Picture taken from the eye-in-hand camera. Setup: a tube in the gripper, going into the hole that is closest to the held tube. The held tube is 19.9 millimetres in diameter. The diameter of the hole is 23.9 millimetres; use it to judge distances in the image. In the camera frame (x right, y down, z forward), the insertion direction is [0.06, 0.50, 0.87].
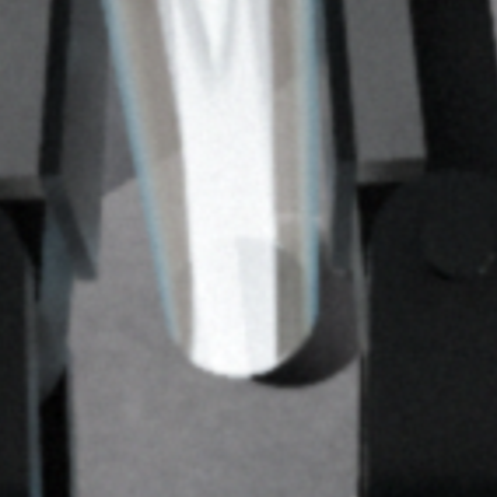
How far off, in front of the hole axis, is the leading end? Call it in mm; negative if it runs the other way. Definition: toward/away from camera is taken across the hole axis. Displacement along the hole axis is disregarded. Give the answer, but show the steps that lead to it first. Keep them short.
Leading end at (241, 303), hole at (289, 298)
Gap along the axis ≈ 7.8 mm
Pushed straight in, it lands at (246, 320)
Its miss has a component of 10.0 px toward the viewer
Scale that way ≈ 7.26 px/mm
Offset = 10.0 / 7.26 = 1.4 mm
So: 1.4

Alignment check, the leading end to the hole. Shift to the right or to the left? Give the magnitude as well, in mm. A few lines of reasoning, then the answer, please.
Leading end at (241, 303), hole at (289, 298)
Gap along the axis ≈ 7.8 mm
Pushed straight in, it lands at (246, 320)
Its miss has a component of 47.4 px to the left
Scale that way ≈ 7.44 px/mm
Offset = 47.4 / 7.44 = 6.4 mm
So: right, 6.4 mm

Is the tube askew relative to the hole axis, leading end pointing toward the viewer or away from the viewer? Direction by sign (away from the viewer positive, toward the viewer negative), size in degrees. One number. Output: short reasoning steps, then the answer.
Leading end at (241, 303)
50 mm back along its center line: (219, 91)
If it were straight, that would be at (196, 153)
The difference has a component of 56.4 px away from the viewer
At about 9.01 px/mm, that's 56.4 / 9.01 = 6.3 mm
Its tail end leans asin(6.3 / 50) = 7° that way, so its leading end points toward the viewer
So: -7

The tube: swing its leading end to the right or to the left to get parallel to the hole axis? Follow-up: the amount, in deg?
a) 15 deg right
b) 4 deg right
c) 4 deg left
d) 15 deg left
b
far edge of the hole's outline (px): (269, 217)
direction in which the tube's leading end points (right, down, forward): [0.02, 0.61, 0.79]
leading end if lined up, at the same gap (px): (286, 280)
